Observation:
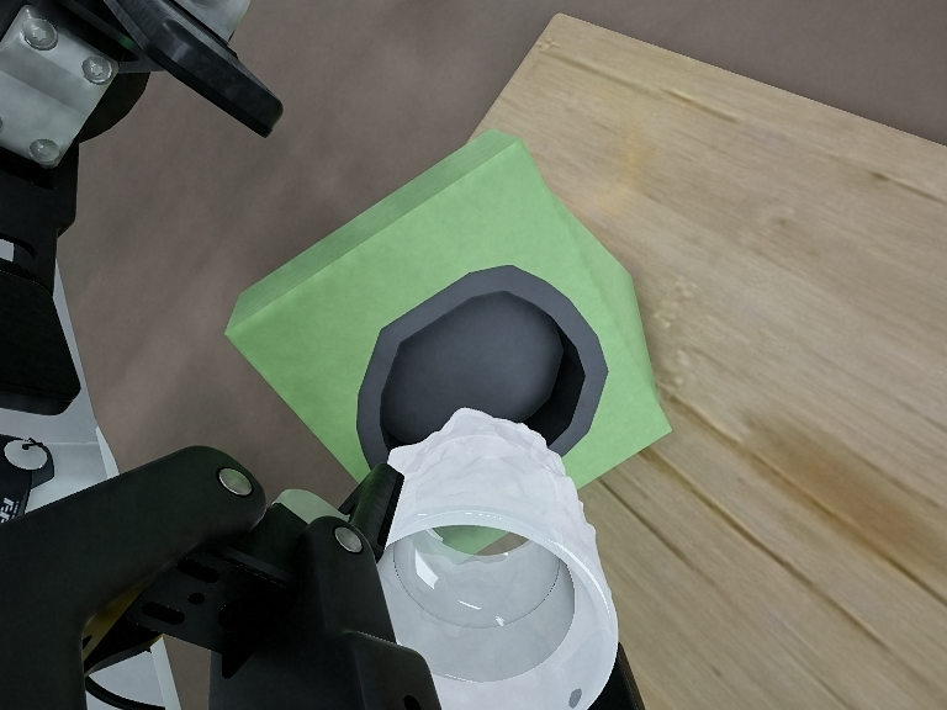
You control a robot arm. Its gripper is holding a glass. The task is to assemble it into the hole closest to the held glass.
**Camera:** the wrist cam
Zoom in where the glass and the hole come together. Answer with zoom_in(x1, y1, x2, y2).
zoom_in(130, 110, 690, 670)
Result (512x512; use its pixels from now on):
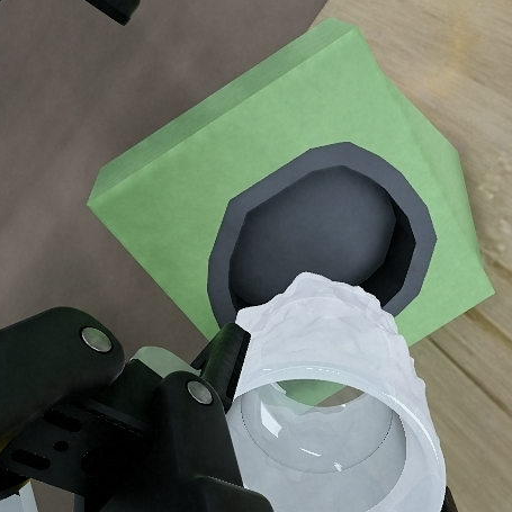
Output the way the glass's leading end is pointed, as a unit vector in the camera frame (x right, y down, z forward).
[0.06, -0.29, 0.95]
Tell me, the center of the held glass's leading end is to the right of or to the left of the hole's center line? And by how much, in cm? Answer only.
1.2 cm left
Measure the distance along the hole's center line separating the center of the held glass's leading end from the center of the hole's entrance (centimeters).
0.8
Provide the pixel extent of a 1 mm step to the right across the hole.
3.3
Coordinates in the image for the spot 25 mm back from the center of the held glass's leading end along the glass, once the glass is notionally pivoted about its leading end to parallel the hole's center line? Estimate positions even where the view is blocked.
(332, 407)
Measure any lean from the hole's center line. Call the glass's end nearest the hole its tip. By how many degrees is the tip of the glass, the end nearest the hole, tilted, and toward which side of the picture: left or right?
12° to the right
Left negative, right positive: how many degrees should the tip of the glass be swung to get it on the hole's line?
-12°
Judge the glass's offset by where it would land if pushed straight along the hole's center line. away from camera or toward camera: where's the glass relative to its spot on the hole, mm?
away from camera, 25 mm
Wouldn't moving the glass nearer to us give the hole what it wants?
Yes
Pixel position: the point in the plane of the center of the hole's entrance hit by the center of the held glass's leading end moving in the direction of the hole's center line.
(308, 337)
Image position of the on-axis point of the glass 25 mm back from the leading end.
(307, 399)
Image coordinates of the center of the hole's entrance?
(319, 262)
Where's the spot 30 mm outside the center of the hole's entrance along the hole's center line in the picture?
(344, 315)
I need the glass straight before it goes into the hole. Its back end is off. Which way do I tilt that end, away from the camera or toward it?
Away from the camera.
